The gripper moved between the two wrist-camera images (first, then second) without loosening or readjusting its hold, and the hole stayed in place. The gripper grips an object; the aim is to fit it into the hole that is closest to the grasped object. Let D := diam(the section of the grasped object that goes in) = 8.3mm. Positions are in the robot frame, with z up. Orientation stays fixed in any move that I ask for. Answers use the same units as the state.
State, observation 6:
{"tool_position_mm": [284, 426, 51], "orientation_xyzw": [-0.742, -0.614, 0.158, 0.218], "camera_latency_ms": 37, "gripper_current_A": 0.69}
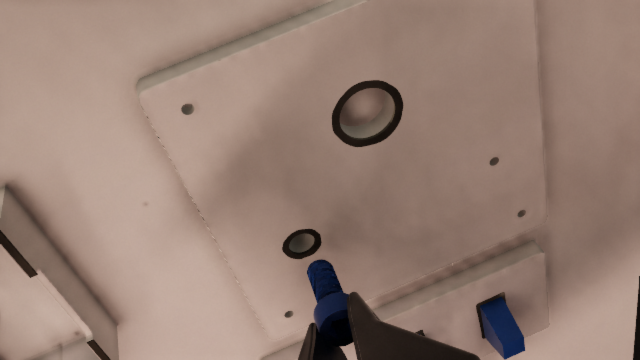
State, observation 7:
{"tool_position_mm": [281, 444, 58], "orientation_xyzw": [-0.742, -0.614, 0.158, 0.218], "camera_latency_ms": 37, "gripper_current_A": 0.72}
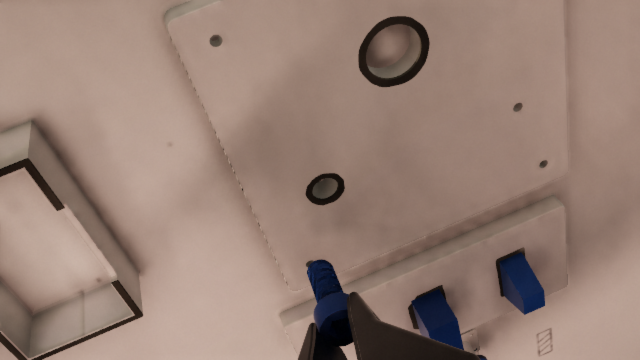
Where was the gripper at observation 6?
[284, 426, 51]
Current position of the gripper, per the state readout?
[281, 444, 58]
